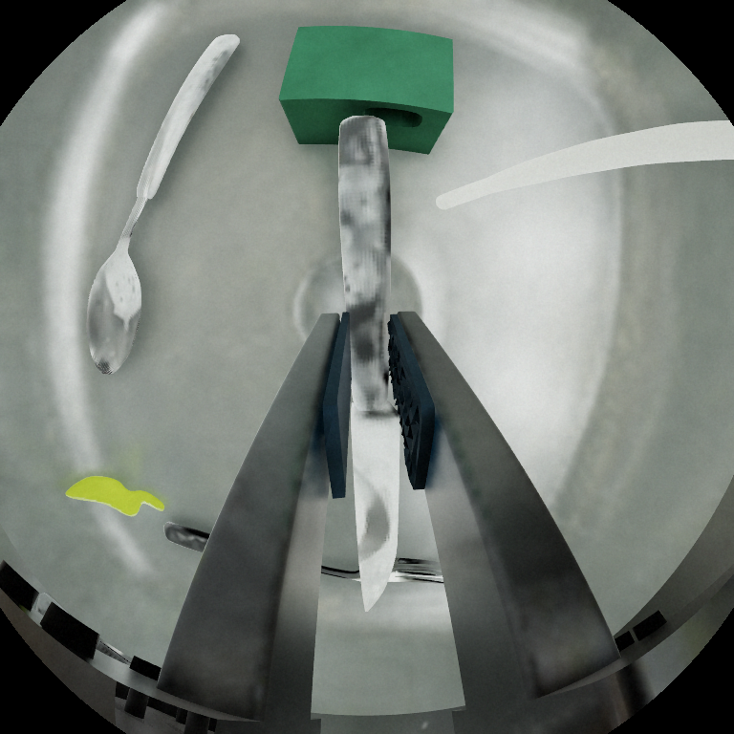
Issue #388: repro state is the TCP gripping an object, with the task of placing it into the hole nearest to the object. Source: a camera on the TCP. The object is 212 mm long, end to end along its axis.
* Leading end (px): (362, 118)
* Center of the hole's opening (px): (392, 117)
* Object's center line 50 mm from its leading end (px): (366, 250)
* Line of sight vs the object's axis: 54°
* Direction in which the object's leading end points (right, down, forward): [-0.02, -0.98, -0.19]
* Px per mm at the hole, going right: 2.8
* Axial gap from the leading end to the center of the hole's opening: 3.1 mm
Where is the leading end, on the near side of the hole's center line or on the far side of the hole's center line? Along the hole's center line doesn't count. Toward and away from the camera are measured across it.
Near side
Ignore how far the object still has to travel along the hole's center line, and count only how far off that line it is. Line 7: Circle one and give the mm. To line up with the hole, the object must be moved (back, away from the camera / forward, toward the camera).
Back, away from the camera, 2.2 mm
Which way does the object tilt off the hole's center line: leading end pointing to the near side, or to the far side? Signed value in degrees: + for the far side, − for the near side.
4
